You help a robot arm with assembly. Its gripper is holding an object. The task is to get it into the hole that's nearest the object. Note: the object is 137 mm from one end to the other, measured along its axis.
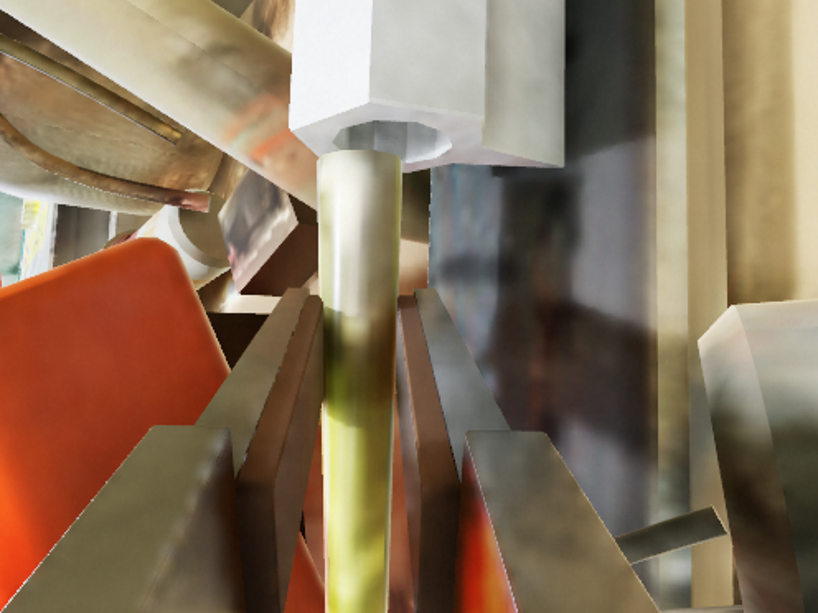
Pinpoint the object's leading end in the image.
(359, 161)
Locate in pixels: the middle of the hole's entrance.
(391, 144)
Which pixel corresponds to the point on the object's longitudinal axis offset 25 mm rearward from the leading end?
(358, 310)
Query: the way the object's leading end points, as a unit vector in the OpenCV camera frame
[0.01, -1.00, 0.03]
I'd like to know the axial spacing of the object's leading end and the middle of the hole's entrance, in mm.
2.2 mm
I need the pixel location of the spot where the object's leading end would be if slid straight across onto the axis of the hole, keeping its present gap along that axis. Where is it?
(391, 157)
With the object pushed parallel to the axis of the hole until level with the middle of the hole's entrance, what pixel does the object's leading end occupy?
(360, 148)
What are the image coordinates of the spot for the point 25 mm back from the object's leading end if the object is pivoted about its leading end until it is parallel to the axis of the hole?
(353, 311)
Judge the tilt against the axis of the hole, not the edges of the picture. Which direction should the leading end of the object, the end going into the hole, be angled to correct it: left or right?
right
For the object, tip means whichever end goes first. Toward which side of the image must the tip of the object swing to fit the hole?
Right
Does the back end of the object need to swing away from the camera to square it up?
No
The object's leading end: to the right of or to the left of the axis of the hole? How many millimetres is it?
left, 5.2 mm
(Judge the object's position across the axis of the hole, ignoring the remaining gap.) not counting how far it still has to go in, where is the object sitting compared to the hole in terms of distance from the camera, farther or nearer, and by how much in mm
farther, 2.6 mm
